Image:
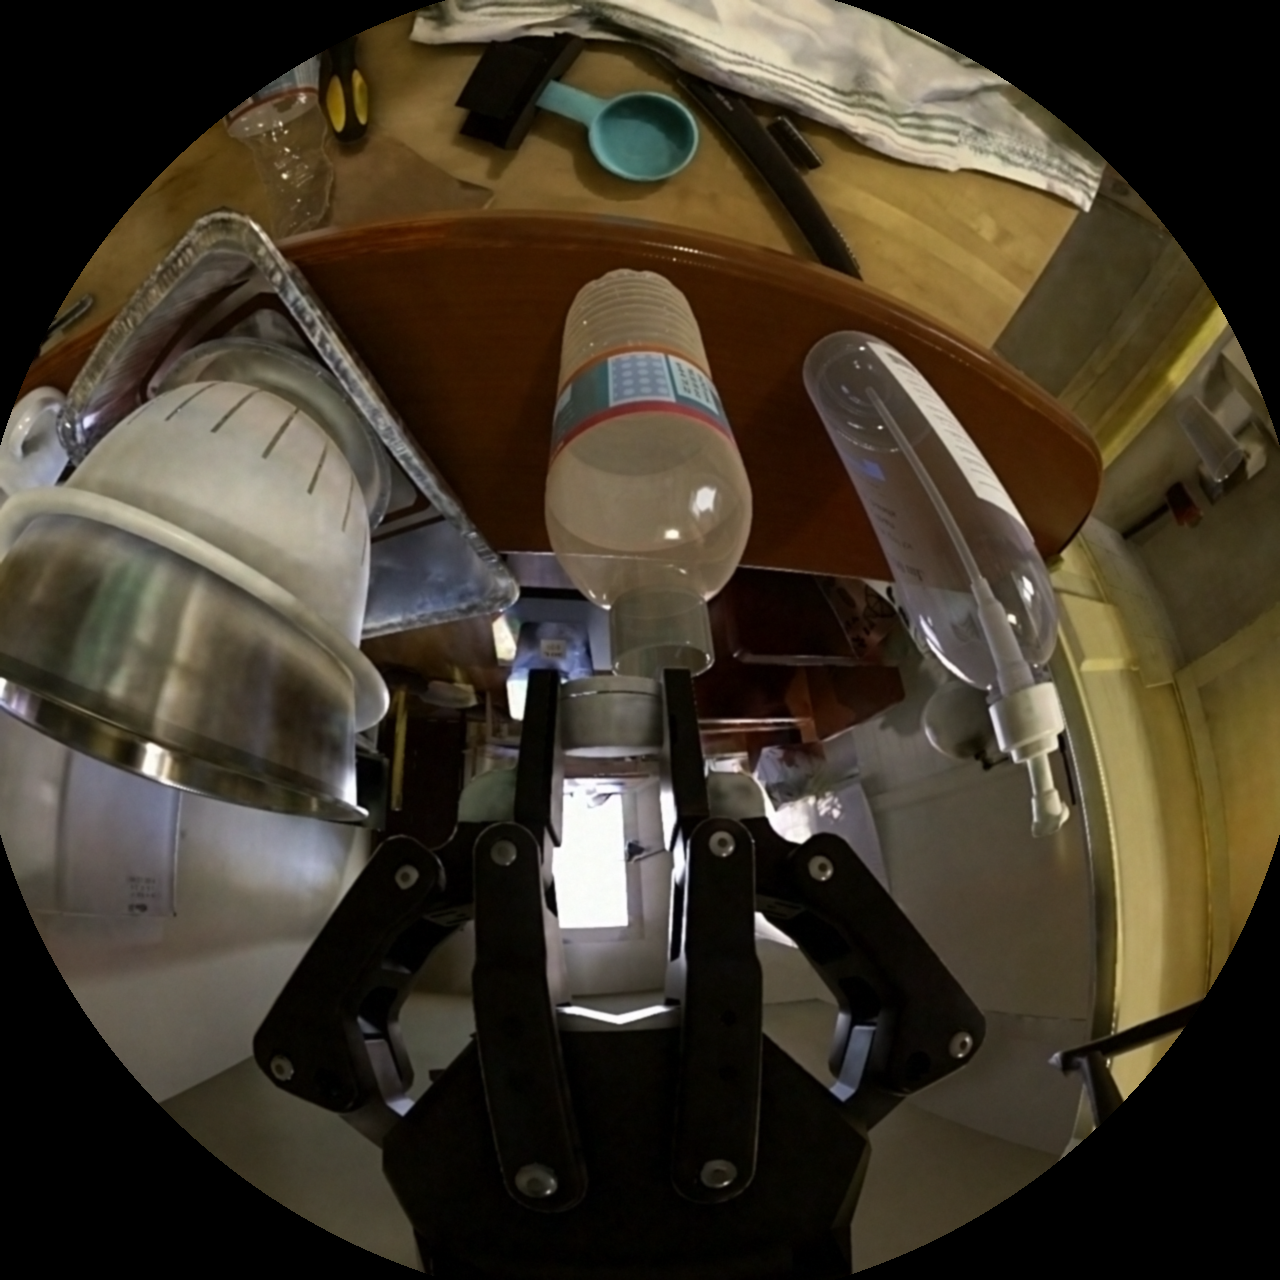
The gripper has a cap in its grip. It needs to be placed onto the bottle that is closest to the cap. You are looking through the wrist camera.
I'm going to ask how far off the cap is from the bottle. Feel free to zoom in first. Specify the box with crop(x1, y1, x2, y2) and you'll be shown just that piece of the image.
crop(460, 510, 800, 850)
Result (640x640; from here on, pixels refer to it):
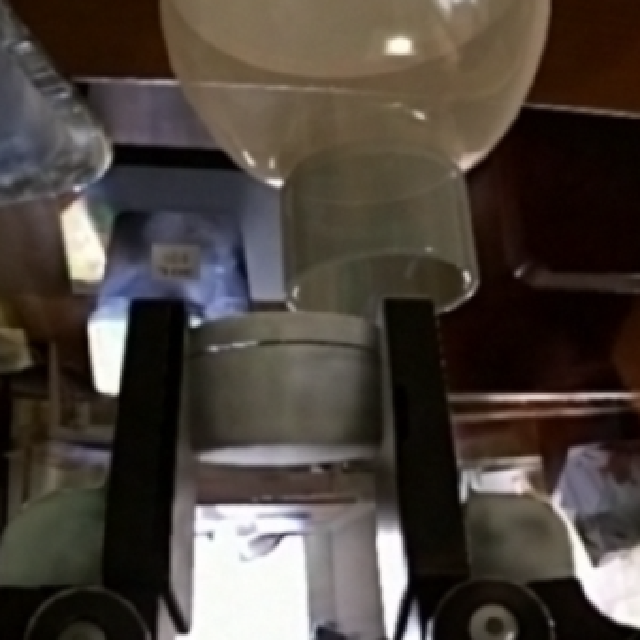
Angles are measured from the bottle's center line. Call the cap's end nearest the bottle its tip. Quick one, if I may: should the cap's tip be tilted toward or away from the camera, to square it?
Away
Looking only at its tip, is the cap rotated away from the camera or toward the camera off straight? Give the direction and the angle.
Toward the camera, 6°
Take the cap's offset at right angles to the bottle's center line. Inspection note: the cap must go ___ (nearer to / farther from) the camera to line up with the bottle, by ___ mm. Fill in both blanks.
Farther from, 1 mm
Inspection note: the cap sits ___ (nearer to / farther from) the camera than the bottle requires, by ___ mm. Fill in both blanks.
Nearer to, 1 mm
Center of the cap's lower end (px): (282, 337)
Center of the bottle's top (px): (381, 292)
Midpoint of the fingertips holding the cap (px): (283, 337)
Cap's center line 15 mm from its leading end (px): (285, 453)
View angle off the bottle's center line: 67°
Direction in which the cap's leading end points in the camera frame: [-0.04, -0.94, 0.34]
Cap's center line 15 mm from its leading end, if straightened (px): (287, 450)
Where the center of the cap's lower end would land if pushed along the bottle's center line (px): (280, 295)
